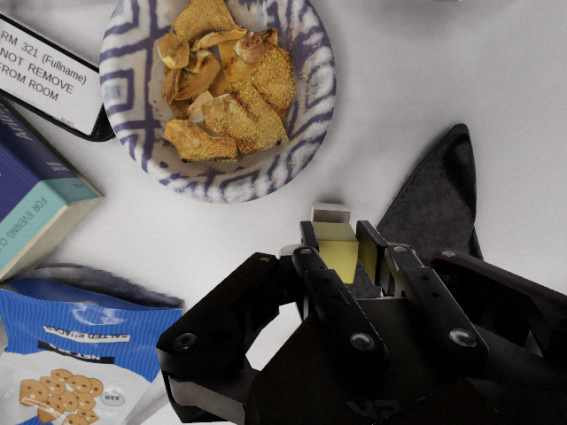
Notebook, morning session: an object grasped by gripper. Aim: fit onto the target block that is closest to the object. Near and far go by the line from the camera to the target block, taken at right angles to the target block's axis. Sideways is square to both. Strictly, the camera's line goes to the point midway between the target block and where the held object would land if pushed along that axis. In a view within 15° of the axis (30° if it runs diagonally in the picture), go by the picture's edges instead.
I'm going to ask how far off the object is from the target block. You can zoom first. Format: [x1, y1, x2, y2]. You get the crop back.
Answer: [280, 190, 380, 290]
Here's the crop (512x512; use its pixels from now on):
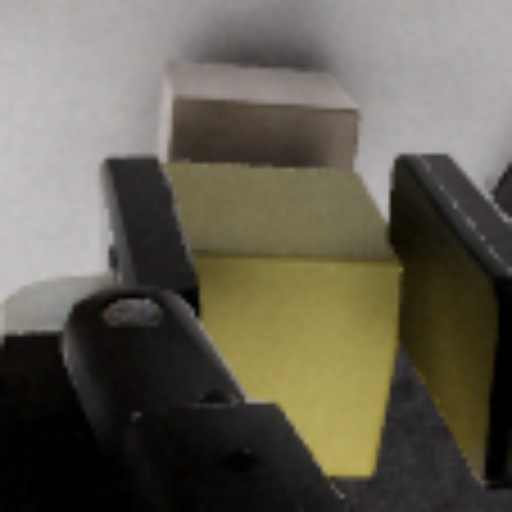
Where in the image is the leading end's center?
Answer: (236, 263)
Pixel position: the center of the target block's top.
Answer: (259, 177)
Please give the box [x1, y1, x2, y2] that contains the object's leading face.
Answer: [117, 157, 360, 363]
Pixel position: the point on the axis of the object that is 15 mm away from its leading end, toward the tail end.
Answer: (257, 315)
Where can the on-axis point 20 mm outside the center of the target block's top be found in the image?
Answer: (281, 217)
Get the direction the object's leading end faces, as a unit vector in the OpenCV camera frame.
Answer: [-0.03, -0.34, 0.94]
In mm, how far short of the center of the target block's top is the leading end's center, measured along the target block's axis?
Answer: 13 mm
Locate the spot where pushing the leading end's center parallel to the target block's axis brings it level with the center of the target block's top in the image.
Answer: (225, 235)
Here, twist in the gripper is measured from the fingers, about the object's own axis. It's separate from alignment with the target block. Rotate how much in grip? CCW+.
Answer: +6°
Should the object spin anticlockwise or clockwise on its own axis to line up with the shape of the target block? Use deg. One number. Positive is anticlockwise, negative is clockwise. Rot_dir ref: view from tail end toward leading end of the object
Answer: 0
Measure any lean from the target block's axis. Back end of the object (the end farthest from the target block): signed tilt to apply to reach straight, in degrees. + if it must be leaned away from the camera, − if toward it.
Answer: -8°
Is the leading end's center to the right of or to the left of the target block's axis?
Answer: left
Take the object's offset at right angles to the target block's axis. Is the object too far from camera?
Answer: Yes
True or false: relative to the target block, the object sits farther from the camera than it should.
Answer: True
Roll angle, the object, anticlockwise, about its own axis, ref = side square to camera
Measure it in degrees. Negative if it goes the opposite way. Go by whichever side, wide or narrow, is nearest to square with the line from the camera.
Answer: -26
